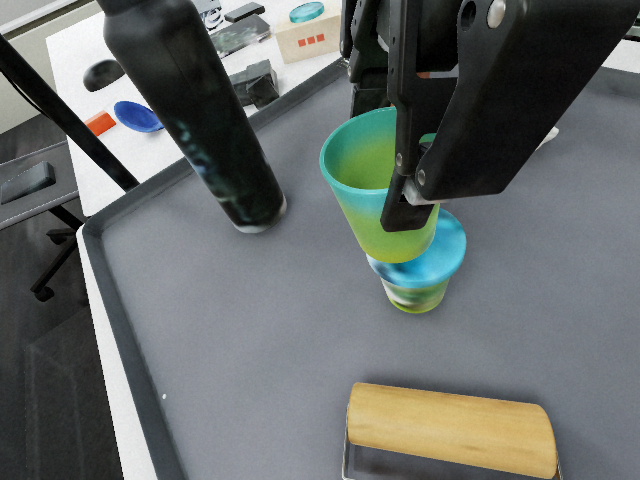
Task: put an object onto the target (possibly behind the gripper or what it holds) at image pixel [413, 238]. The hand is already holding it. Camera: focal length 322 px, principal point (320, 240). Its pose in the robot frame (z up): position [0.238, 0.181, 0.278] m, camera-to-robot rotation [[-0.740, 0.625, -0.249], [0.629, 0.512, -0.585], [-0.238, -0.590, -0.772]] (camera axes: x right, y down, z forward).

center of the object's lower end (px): (395, 232)
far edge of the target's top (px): (410, 202)
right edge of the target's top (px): (466, 235)
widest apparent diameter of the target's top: 102 px
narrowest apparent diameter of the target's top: 79 px
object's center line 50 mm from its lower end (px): (387, 180)
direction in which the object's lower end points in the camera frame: [0.27, 0.57, 0.77]
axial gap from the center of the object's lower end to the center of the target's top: 18 mm
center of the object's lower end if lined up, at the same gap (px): (412, 222)
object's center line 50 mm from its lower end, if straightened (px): (390, 179)
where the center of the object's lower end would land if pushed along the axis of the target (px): (396, 247)

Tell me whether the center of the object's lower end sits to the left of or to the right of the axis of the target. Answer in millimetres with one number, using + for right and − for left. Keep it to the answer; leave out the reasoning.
-12

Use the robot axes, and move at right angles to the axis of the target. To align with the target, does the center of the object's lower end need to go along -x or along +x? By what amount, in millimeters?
-x, 14 mm

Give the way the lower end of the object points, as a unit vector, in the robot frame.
[-0.04, 0.02, -1.00]

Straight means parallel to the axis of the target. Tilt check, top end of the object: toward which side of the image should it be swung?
Right

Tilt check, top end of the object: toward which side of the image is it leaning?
Left

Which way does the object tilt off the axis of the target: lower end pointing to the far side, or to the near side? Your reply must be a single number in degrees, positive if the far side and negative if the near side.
1

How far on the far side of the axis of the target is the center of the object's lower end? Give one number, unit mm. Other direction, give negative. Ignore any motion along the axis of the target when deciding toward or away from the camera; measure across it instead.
-8

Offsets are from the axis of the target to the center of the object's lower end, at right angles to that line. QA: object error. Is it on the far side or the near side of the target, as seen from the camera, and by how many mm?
Near side, 8 mm

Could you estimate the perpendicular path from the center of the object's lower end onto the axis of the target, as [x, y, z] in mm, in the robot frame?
[-14.0, 3.3, 0.0]

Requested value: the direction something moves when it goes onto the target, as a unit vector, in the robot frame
[0.00, 0.00, -1.00]
